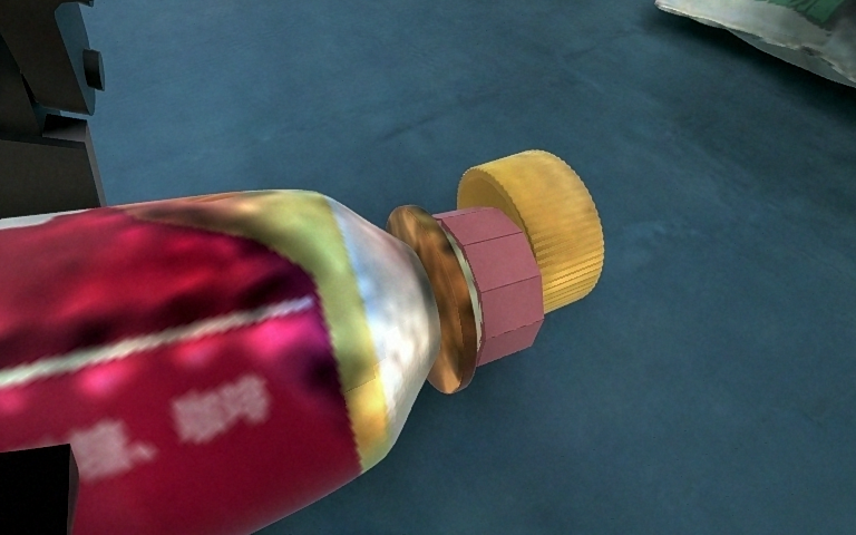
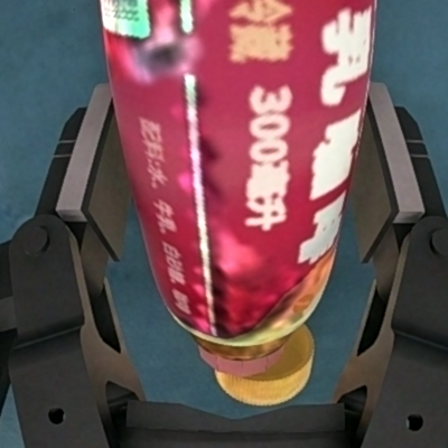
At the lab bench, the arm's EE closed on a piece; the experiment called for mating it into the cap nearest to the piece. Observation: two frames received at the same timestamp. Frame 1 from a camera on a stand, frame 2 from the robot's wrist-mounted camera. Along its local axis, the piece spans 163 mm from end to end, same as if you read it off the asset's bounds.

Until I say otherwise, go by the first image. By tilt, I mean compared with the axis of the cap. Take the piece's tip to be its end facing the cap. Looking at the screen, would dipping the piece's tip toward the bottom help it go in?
No
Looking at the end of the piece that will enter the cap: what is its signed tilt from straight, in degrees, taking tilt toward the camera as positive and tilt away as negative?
-10°
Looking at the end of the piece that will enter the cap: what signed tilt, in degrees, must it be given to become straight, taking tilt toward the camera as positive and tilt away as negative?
10°
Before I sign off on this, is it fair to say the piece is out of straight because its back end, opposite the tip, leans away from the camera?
No
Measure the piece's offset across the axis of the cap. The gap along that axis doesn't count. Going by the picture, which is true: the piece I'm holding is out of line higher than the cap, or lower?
lower
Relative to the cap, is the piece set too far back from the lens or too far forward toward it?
Too far forward toward the lens, 5 mm.
